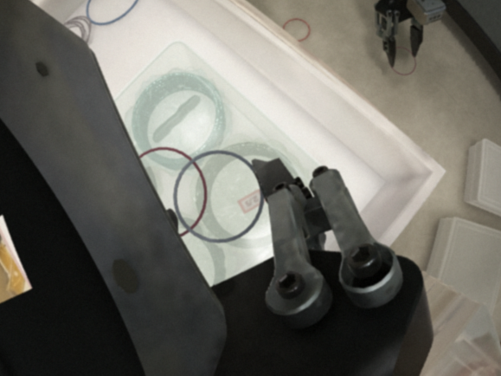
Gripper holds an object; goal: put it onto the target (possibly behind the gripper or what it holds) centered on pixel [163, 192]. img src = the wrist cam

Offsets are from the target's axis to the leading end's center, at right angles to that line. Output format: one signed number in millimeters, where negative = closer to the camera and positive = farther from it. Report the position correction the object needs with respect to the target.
33
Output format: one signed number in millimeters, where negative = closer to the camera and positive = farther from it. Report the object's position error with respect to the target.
-33
